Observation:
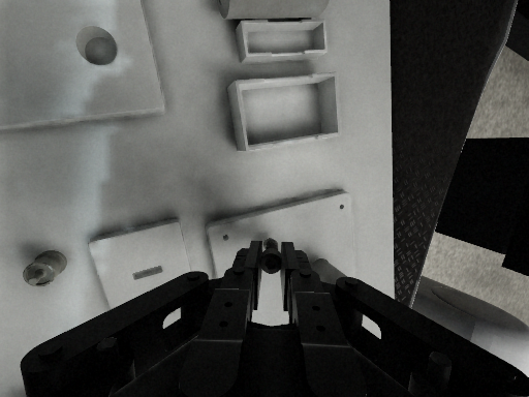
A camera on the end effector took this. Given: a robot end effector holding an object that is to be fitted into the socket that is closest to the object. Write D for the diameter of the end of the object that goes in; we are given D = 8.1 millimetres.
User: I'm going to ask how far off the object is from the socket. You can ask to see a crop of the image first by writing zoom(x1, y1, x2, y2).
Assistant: zoom(230, 190, 340, 300)
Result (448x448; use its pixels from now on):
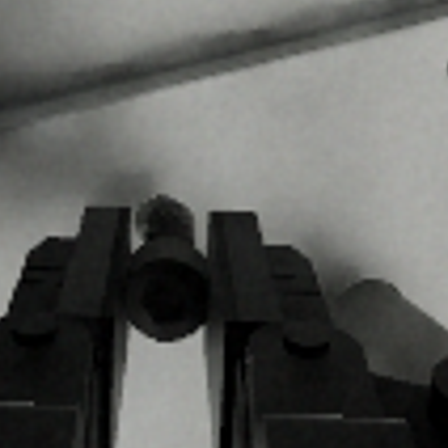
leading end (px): [170, 224]
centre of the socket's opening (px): [159, 220]
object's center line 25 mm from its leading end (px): [167, 290]
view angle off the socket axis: 30°
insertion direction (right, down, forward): [-0.33, -0.20, 0.92]
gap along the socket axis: 6 mm
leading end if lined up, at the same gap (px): [172, 234]
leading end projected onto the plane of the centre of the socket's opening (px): [157, 210]
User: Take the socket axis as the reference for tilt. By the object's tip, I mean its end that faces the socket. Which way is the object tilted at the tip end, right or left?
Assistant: Right
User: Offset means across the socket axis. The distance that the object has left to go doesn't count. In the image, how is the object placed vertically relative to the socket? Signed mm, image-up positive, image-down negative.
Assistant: +2 mm
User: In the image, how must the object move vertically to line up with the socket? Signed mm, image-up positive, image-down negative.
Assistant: -2 mm
